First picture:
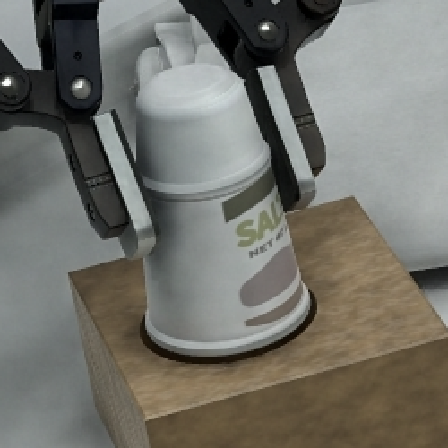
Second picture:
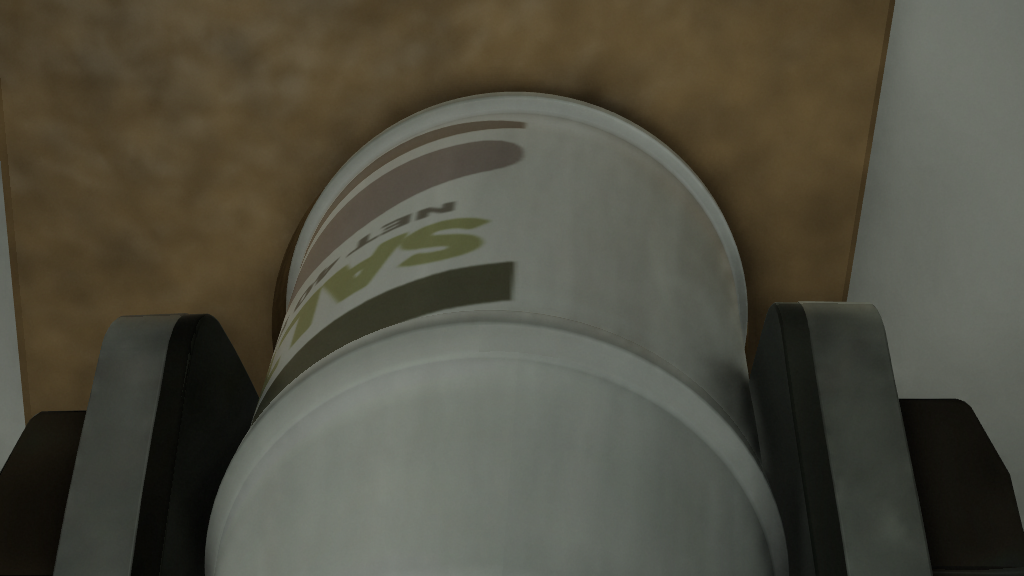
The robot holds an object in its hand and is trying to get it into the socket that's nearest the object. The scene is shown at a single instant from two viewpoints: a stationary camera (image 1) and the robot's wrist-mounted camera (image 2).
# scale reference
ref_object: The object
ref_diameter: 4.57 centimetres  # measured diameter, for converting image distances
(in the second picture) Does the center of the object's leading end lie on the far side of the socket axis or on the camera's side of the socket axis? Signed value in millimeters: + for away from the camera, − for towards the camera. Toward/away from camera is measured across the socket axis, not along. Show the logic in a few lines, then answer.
The second picture: leading end at (516, 315), socket at (508, 342)
The first picture: leading end at (228, 315), socket at (228, 317)
Let g be the gap along the axis, d the offset away from the second picture's camera, and s the offset to the right in the second picture
s ≈ 0.6 mm
In the second picture it looks -2.8 mm out along the axis: 0.39 g + 0.92 d - 0.01 s = -2.8
In the first picture it looks 0.6 mm out along the axis: 0.88 g + 0.47 d - 0.08 s = 0.6
Solving: g = 3.0 mm, d = -4.3 mm
Answer: -4.3

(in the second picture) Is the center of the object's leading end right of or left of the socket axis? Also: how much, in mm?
right, 0.6 mm

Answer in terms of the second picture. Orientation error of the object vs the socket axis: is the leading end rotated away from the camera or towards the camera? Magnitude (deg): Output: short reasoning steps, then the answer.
If it were straight, the object would be seen about 21° from end-on
It's seen about 22° from end-on
Its back end leans 22 - 21 = 1° away from the camera, so its leading end points towards the camera
Answer: towards, 1 degree
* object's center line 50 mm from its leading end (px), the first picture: (200, 153)
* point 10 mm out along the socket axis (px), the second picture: (506, 382)
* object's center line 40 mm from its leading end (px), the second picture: (499, 526)
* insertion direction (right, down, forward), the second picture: [0.02, -0.34, 0.94]
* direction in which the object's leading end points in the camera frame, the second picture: [0.03, -0.35, 0.94]
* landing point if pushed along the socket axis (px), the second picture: (516, 304)
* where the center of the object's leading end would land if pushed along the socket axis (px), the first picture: (230, 324)
